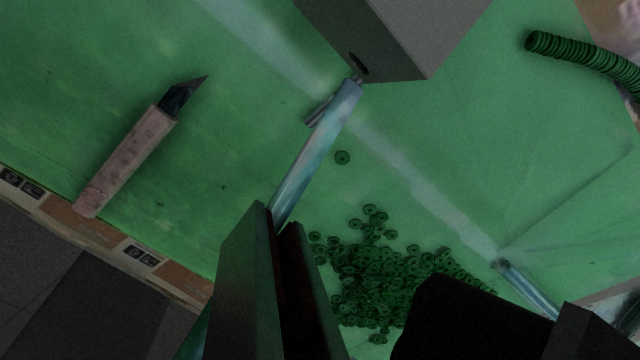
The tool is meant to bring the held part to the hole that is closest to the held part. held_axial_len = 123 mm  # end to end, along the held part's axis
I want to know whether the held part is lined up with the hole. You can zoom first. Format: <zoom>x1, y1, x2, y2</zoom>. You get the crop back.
<zoom>270, 20, 410, 160</zoom>
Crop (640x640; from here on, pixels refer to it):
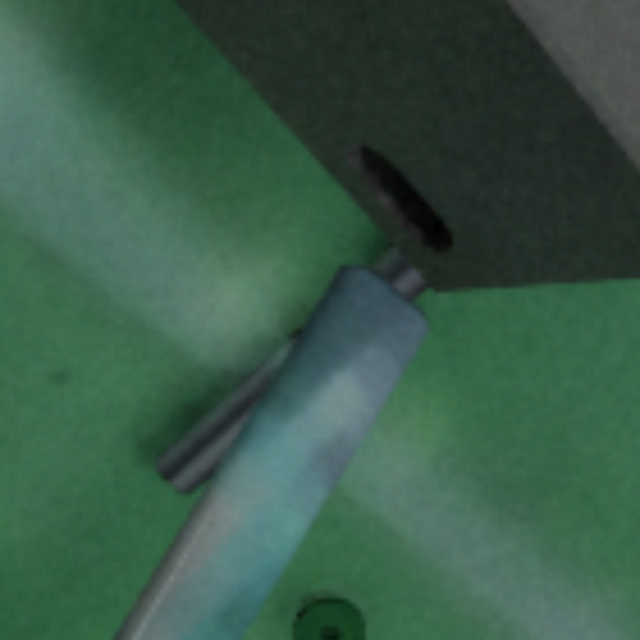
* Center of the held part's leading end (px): (388, 291)
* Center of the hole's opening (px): (399, 198)
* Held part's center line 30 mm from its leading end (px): (193, 612)
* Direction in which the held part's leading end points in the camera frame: [0.52, -0.85, 0.04]
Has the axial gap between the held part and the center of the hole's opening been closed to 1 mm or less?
No
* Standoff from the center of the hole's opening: 6.2 mm
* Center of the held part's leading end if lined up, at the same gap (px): (351, 257)
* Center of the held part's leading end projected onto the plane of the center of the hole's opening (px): (437, 233)
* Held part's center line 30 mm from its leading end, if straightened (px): (151, 582)
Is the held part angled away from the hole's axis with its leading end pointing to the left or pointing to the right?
Left
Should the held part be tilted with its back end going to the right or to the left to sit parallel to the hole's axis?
Left
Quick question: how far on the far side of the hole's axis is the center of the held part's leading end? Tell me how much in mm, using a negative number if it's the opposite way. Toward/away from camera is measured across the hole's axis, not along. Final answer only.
0.2
